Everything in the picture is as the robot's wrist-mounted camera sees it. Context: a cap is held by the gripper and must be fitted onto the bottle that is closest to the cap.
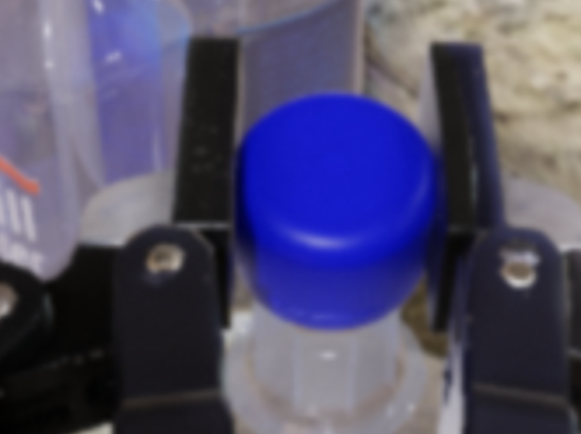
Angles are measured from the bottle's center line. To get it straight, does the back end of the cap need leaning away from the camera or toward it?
Away from the camera
